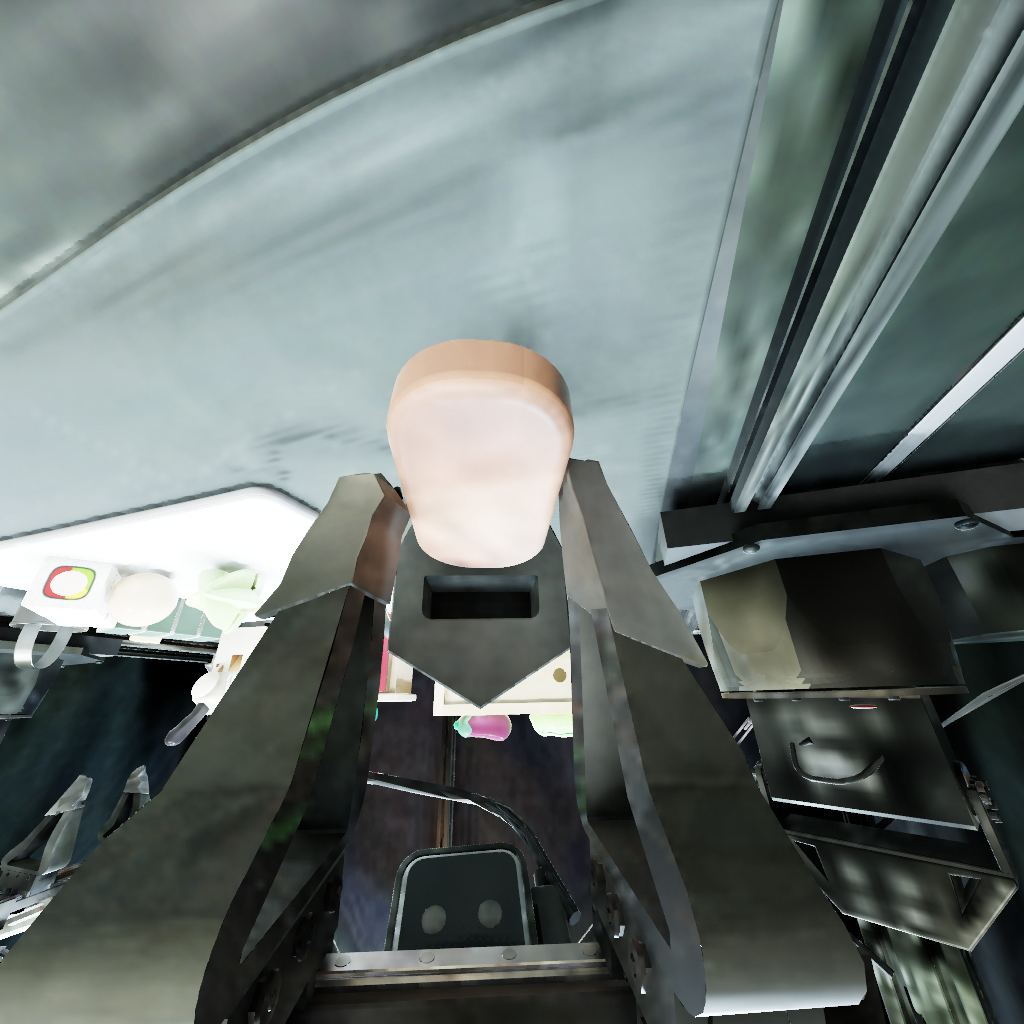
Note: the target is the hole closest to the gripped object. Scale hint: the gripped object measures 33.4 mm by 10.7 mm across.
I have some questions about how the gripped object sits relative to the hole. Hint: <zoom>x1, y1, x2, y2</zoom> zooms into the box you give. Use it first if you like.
<zoom>240, 190, 700, 650</zoom>
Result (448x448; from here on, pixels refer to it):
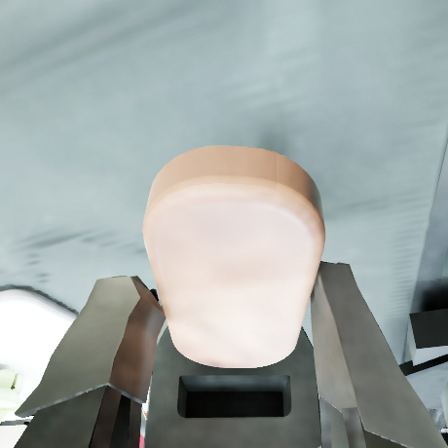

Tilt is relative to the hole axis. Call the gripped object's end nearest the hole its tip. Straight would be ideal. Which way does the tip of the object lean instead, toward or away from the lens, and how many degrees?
Toward the lens, 7°

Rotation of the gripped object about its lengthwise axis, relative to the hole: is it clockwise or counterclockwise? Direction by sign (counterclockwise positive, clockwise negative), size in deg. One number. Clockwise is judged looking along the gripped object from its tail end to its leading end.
-2

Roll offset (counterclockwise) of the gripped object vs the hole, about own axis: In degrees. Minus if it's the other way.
-2

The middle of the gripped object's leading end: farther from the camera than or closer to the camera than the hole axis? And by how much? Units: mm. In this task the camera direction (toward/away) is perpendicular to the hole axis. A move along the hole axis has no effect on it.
Farther, 9.9 mm

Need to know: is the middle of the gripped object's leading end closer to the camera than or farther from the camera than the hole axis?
Farther

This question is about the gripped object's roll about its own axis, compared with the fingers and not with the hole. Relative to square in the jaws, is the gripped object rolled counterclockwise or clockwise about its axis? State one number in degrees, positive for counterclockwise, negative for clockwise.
-1
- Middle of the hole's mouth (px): (235, 395)
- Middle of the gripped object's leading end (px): (235, 354)
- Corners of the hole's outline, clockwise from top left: (179, 375), (289, 375), (292, 416), (176, 418)
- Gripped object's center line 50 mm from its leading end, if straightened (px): (236, 265)
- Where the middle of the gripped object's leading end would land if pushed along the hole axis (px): (235, 366)
